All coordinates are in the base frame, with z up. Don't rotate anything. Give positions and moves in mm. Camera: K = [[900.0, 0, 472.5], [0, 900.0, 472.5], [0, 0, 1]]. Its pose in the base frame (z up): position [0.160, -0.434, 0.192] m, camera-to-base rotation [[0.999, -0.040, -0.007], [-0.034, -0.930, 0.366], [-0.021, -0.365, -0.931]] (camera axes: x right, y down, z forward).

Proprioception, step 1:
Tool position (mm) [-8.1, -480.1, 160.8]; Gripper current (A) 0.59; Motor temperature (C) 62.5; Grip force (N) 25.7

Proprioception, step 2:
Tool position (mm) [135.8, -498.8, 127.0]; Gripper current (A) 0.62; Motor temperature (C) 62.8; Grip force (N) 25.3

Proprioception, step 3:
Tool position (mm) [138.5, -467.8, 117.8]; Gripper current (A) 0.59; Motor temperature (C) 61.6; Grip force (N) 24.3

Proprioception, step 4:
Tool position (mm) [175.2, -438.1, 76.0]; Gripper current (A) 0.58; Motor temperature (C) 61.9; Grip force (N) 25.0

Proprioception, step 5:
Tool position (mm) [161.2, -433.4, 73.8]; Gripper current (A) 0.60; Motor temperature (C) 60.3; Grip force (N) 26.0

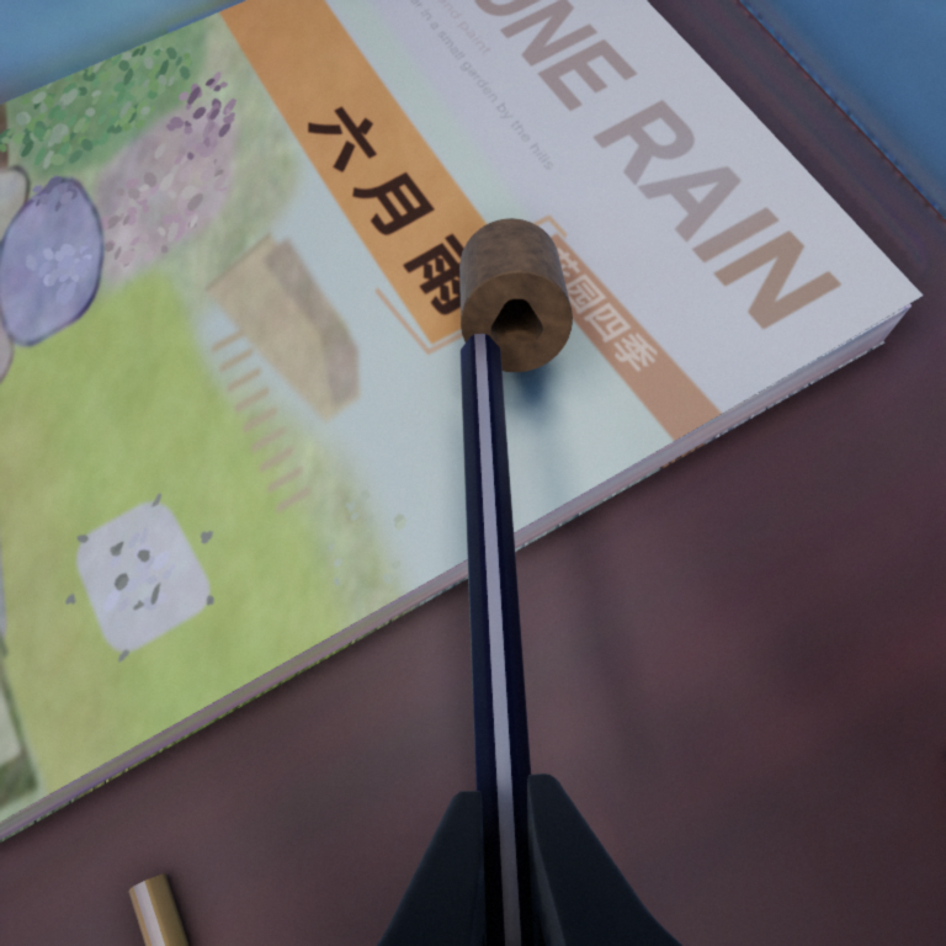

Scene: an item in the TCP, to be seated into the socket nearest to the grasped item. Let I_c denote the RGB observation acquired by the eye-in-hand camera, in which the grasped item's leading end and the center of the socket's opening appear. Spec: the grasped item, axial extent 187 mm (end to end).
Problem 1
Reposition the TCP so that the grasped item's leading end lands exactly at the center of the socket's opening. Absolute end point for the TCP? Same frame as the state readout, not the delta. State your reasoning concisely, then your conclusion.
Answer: Now at [161.2, -433.4, 73.8]
Move by [6.9, 7.1, -4.3]
x: 161.2 + 6.9 = 168.1
y: -433.4 + 7.1 = -426.3
z: 73.8 - 4.3 = 69.5
=> [168.1, -426.3, 69.5]
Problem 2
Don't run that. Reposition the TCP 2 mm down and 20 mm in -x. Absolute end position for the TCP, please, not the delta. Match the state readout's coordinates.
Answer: [141.2, -433.4, 71.8]
